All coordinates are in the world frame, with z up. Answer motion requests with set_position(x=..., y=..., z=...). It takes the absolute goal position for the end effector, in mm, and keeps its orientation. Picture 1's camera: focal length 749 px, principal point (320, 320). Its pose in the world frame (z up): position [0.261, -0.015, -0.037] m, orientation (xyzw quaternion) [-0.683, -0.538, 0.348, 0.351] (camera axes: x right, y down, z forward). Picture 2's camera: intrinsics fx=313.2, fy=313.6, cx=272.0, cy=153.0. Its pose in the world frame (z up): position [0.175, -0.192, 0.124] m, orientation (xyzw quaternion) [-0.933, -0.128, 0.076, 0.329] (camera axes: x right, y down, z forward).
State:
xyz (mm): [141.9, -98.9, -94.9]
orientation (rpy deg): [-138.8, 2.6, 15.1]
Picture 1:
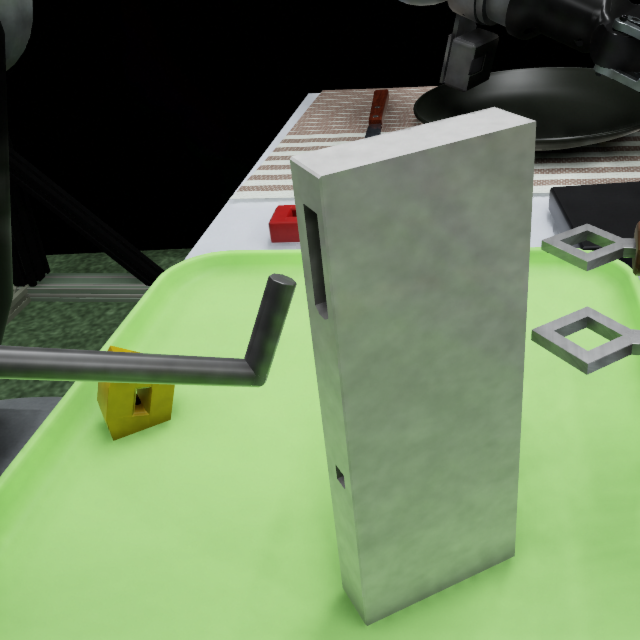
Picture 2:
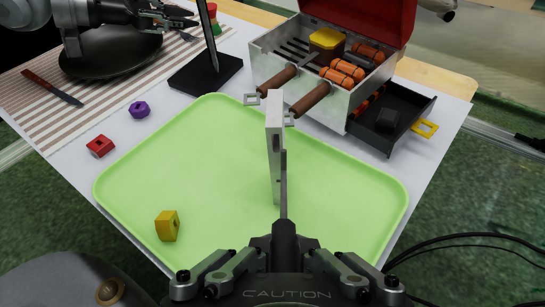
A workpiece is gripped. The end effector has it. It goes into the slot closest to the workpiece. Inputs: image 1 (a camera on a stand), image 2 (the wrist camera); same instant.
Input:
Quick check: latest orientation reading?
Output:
[-138.8, 2.6, 15.1]
